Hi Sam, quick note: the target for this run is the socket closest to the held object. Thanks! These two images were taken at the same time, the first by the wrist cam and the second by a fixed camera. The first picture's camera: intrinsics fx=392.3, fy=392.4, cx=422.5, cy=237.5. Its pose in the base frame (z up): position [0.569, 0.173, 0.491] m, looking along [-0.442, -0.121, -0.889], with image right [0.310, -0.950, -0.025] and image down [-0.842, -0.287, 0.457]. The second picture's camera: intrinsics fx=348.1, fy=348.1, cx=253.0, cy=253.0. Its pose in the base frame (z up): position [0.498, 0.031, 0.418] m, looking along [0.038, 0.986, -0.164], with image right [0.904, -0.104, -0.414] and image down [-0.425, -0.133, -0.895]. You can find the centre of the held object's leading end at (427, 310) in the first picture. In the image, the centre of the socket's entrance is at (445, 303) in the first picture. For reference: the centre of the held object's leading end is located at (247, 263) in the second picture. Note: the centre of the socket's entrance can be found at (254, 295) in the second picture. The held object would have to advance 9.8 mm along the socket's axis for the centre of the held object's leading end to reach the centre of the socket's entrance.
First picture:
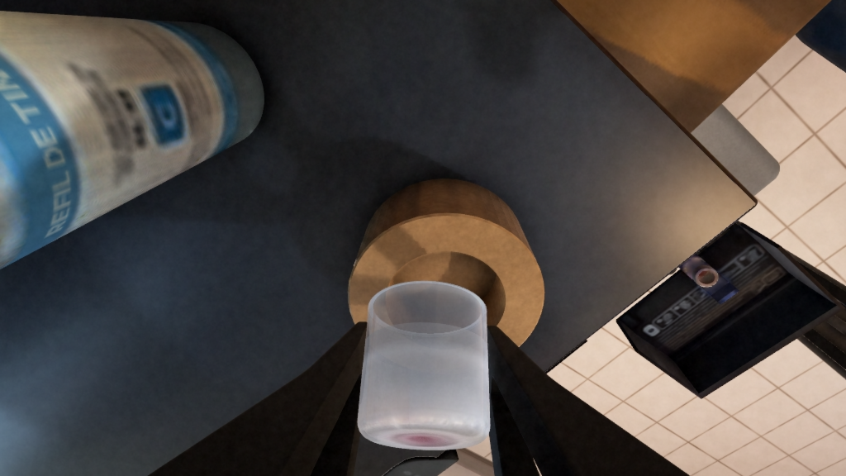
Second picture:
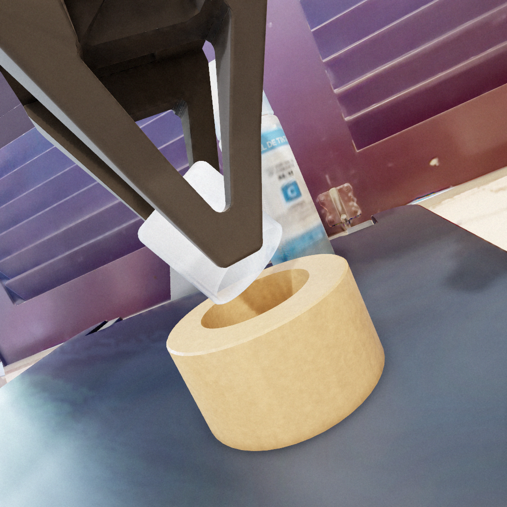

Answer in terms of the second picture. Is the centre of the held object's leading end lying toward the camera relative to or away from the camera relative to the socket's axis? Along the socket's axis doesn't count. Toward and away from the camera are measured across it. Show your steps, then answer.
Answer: The second picture: leading end at (247, 263), socket at (254, 295)
The first picture: leading end at (427, 310), socket at (445, 303)
Let g be the gap along the axis, d the offset away from the second picture's camera, and s the offset to the right in the second picture
s ≈ 2.5 mm
In the second picture it looks 11.3 mm out along the axis: 0.96 g + 0.27 d = 11.3
In the first picture it looks -5.5 mm across the axis (right is positive): -0.93 d + 0.37 s = -5.5
Solving: g = 9.8 mm, d = 6.9 mm
So: away
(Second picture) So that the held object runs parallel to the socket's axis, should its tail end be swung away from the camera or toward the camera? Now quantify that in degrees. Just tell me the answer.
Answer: 8° away
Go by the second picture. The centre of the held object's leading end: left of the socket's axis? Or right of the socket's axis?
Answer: right
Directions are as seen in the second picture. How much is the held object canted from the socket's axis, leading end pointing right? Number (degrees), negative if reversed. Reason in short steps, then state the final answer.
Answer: Leading end at (247, 263)
10 mm back along its center line: (225, 245)
If it were straight, that would be at (235, 237)
The difference has a component of 11.9 px left
At about 2.91 px/mm, that's 11.9 / 2.91 = 4.1 mm
Its tail end leans asin(4.1 / 10) = 24° that way, so its leading end points right
So: 24
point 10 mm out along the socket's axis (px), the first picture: (446, 323)
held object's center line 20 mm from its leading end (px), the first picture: (425, 377)
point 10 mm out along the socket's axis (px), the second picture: (241, 269)
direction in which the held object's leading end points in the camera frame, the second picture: [0.73, 0.62, 0.28]
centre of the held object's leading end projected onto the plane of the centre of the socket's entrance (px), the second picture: (258, 287)
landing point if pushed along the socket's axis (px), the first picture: (427, 292)
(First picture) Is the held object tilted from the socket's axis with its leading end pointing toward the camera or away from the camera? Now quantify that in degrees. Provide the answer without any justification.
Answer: 25° toward
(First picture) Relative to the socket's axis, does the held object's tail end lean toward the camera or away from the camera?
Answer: away
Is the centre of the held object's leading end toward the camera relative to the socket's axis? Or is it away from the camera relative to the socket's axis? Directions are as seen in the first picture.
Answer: toward
